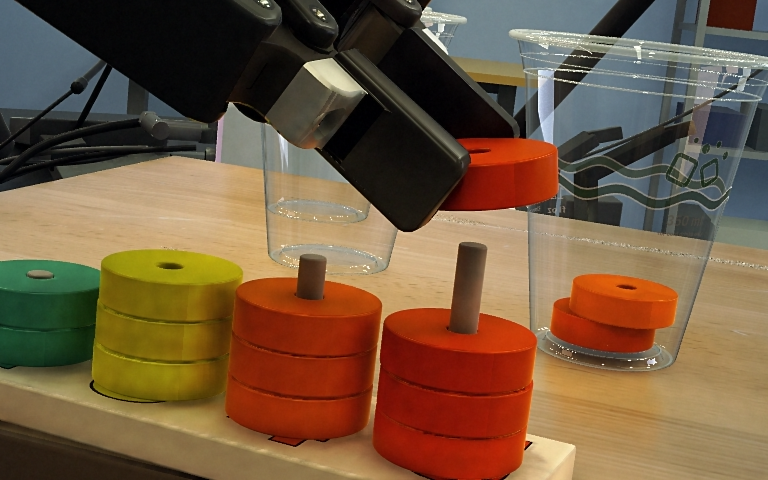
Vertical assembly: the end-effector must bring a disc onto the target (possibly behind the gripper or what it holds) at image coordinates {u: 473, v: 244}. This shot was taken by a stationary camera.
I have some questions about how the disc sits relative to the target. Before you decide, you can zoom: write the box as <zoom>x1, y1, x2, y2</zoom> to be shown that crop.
<zoom>380, 60, 650, 330</zoom>
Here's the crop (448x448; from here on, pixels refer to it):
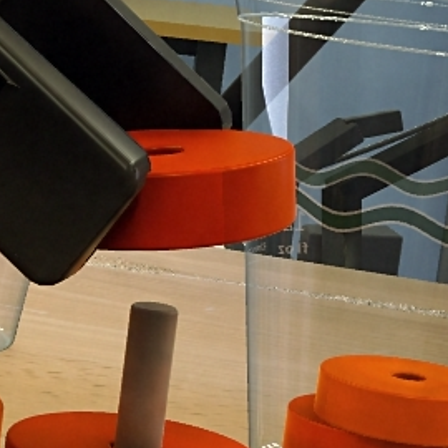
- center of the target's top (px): (155, 306)
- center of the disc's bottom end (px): (160, 223)
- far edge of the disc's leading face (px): (162, 198)
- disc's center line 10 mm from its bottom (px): (157, 151)
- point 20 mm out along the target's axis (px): (172, 166)
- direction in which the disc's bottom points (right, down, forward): [0.05, 0.97, 0.23]
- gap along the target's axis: 1.30 cm
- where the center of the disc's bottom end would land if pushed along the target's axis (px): (149, 316)
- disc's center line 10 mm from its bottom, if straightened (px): (169, 151)
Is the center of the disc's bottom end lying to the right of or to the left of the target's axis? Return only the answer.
left
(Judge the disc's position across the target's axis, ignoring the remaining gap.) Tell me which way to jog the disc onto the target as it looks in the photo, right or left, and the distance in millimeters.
Right, 0.7 millimeters
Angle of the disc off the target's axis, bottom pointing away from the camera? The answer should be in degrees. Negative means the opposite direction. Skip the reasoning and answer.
2
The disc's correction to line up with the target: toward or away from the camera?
Away
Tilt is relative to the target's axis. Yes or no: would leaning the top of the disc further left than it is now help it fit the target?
no
